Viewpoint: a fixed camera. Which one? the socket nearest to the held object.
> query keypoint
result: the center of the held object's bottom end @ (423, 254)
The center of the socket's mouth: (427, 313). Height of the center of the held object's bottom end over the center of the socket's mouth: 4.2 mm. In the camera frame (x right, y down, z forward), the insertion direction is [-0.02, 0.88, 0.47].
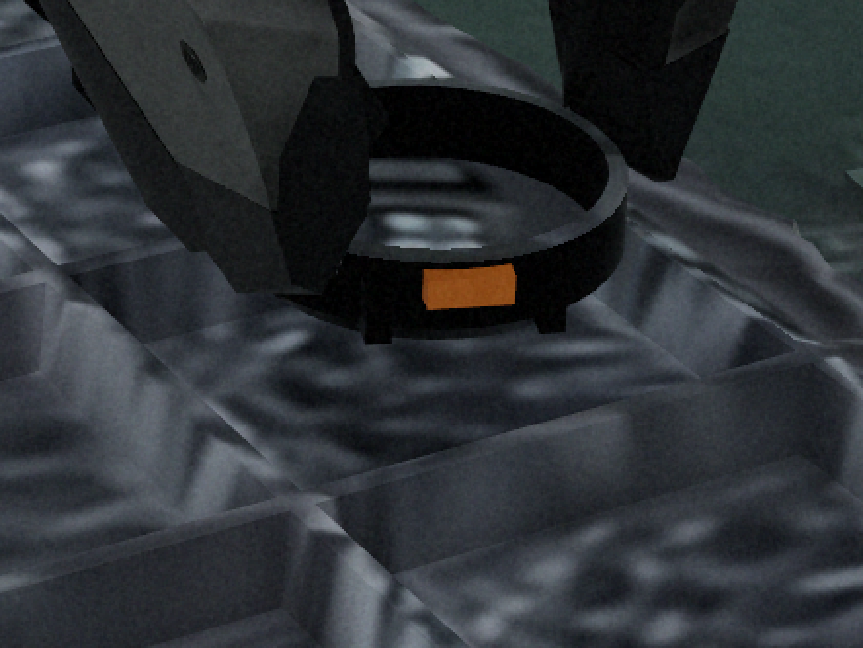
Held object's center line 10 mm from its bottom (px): (426, 179)
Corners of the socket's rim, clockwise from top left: (67, 276), (536, 160), (796, 352), (300, 492)
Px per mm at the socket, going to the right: 8.6
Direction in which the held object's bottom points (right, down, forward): [-0.02, 0.89, 0.46]
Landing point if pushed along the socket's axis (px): (422, 286)
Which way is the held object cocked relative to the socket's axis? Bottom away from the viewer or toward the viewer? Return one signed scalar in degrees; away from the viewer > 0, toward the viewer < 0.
0
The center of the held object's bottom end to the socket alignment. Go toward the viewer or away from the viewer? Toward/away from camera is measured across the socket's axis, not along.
Toward
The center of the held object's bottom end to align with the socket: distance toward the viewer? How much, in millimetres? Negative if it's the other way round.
6.7
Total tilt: 0°
